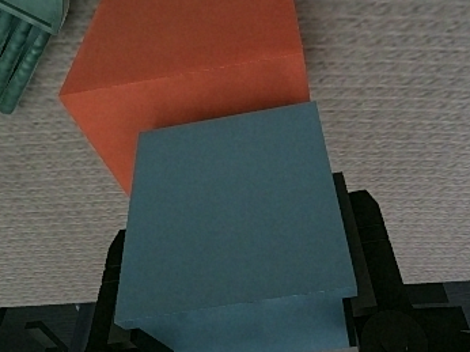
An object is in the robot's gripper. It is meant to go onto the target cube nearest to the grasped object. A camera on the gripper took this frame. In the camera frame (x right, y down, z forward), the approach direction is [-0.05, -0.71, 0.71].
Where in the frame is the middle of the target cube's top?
[211, 156]

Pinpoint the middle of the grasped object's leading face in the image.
[245, 167]

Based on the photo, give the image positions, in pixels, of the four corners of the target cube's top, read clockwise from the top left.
[55, 96], [304, 51], [326, 200], [147, 226]

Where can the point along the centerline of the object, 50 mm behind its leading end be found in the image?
[255, 335]

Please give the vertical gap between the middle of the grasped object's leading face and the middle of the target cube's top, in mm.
5.7 mm

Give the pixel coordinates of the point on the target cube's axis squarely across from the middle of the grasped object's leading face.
[210, 169]

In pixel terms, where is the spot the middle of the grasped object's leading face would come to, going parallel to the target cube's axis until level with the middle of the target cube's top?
[244, 153]

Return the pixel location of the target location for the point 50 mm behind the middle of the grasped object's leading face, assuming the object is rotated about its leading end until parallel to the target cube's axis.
[248, 330]

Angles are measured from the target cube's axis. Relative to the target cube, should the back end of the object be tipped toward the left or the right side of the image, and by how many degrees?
Toward the left side, 2 degrees

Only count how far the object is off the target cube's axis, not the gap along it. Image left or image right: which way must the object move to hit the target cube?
Image left

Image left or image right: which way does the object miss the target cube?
Image right

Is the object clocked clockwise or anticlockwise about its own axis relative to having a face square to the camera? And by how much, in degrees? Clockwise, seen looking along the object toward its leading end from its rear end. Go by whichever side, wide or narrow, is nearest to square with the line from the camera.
anticlockwise, 10°

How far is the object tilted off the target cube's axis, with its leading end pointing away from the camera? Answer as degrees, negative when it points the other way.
-5

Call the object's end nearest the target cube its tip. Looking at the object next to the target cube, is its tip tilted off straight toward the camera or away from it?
Its tip is tilted off toward the camera.

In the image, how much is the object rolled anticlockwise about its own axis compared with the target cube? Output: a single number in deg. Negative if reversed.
0
